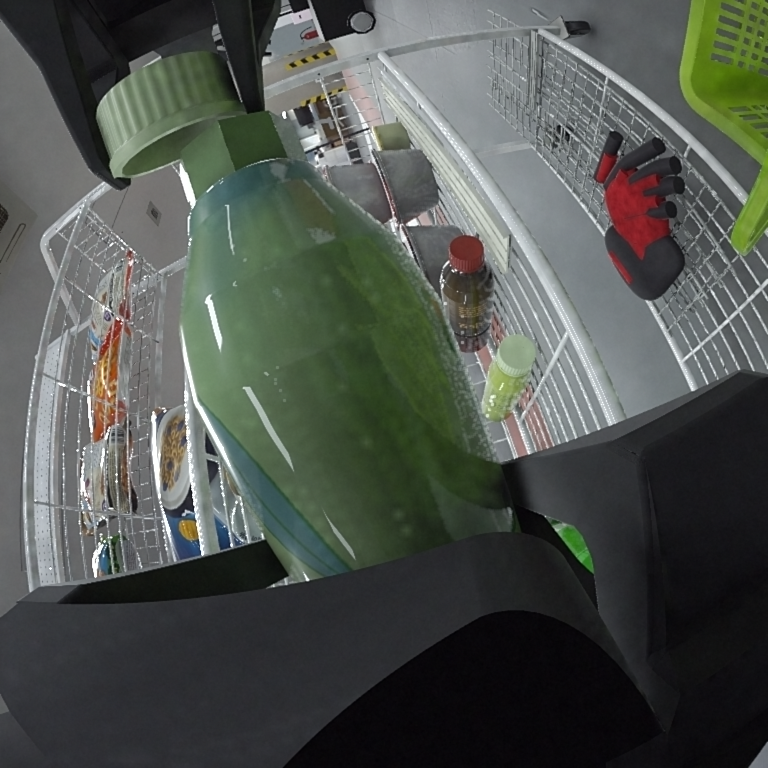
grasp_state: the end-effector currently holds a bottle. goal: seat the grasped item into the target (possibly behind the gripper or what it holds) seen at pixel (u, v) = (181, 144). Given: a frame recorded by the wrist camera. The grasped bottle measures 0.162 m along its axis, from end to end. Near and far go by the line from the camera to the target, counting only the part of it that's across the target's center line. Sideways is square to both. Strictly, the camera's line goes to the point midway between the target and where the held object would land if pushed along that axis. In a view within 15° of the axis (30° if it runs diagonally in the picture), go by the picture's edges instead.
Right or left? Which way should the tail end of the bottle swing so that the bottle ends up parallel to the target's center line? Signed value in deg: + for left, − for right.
-2
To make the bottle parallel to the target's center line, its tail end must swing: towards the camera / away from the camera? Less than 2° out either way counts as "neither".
Away
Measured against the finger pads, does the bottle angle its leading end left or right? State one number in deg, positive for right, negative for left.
-1
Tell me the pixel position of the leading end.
(235, 149)
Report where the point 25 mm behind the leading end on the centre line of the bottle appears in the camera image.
(272, 245)
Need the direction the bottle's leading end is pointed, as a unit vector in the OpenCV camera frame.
[-0.38, -0.91, -0.17]
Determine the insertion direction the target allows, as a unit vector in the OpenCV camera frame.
[-0.30, -0.80, -0.52]
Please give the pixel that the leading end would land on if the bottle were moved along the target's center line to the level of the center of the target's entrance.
(225, 124)
